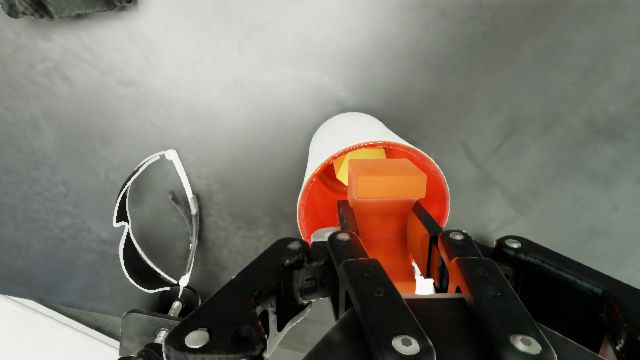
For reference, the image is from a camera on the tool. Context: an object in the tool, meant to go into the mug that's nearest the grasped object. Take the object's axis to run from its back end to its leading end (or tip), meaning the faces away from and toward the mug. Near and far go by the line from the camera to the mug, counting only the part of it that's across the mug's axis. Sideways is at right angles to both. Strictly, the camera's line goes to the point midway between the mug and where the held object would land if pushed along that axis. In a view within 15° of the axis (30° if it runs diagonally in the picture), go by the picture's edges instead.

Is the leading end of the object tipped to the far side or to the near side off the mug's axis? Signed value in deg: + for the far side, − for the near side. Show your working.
If it were straight, the object would be seen about 31° from end-on
It's seen about 25° from end-on
Its back end leans 31 - 25 = 6° to the near side, so its leading end points to the far side
Answer: +6
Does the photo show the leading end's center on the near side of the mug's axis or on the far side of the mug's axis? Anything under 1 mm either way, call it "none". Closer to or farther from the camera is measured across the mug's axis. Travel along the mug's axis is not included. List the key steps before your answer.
Leading end at (375, 215), mug at (374, 214)
Gap along the axis ≈ 20.1 mm
Pushed straight in, it lands at (368, 198)
Its miss has a component of 17.6 px to the near side
Scale that way ≈ 1.51 px/mm
Offset = 17.6 / 1.51 = 11.7 mm
Answer: Near side
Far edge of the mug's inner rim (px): (394, 268)
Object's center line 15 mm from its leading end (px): (380, 227)
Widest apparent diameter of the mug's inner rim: 143 px
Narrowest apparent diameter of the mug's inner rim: 123 px
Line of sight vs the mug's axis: 31 degrees
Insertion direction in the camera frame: [-0.04, -0.40, 0.92]
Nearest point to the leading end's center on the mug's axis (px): (381, 233)
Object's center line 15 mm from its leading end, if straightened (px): (381, 230)
